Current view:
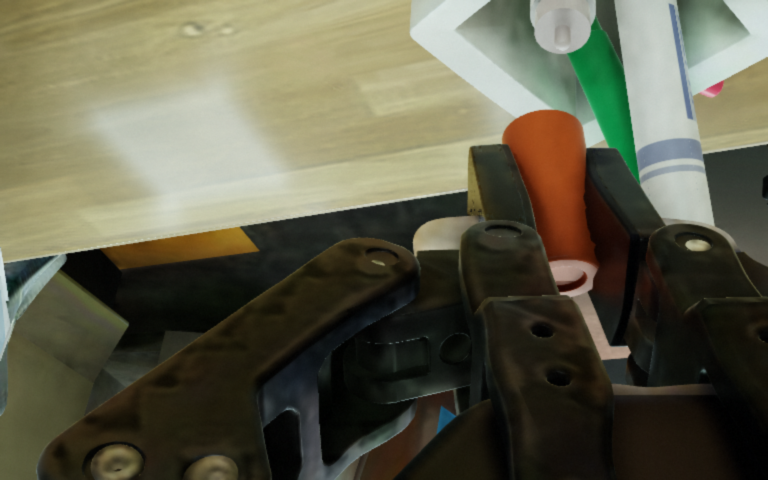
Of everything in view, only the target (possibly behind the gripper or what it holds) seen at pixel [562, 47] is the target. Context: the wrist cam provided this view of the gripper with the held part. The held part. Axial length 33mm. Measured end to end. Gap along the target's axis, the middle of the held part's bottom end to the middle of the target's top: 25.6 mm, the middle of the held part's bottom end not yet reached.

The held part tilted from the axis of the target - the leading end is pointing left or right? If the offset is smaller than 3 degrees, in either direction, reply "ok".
Left
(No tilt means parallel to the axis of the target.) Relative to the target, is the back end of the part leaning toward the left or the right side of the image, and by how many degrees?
Toward the right side, 5 degrees
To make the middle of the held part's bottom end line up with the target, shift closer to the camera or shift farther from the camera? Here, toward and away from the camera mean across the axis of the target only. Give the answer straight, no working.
Farther
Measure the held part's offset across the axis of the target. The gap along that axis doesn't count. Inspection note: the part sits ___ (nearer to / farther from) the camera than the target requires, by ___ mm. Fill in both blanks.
Nearer to, 2.0 mm
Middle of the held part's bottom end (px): (542, 135)
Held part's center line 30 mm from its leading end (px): (559, 265)
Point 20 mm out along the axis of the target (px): (566, 119)
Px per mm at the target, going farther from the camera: 3.4
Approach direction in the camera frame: [0.08, -0.84, 0.54]
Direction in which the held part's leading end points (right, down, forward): [0.00, -0.84, 0.55]
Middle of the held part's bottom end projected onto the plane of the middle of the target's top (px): (539, 42)
